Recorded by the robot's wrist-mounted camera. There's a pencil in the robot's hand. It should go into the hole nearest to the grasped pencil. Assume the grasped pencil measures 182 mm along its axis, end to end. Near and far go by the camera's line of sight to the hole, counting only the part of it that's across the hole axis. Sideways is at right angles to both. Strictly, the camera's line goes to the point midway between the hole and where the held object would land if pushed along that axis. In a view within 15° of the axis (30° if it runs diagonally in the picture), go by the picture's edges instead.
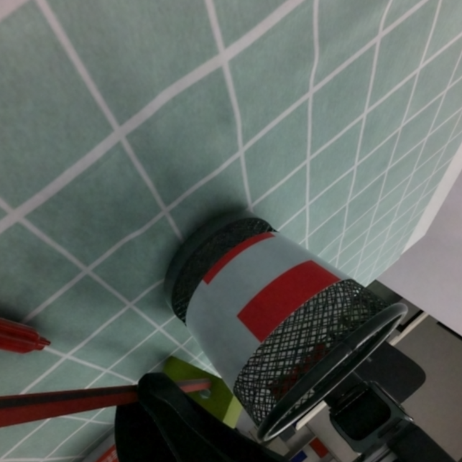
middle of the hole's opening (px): [205, 392]
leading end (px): [206, 383]
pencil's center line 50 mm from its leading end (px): [179, 387]
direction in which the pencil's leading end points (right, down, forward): [0.35, 0.25, 0.90]
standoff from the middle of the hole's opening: 3.5 mm
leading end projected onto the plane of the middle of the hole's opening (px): [208, 384]
